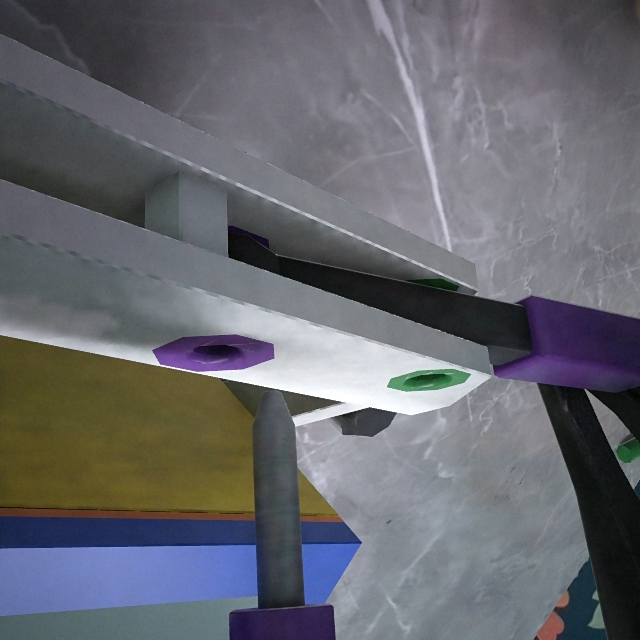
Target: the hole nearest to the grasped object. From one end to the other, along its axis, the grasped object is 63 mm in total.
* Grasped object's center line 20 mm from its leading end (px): (278, 540)
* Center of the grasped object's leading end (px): (271, 391)
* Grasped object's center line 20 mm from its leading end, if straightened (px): (278, 540)
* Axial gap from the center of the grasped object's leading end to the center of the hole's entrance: 6.5 mm
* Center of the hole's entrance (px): (215, 354)

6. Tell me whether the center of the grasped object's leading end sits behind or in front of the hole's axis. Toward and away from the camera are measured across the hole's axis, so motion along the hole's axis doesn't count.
In front

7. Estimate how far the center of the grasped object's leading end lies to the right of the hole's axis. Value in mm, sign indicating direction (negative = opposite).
+7.8
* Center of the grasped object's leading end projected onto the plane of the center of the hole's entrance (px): (269, 347)
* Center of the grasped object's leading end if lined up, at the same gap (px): (216, 398)

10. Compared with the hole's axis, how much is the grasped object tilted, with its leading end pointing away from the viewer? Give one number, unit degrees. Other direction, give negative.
-1
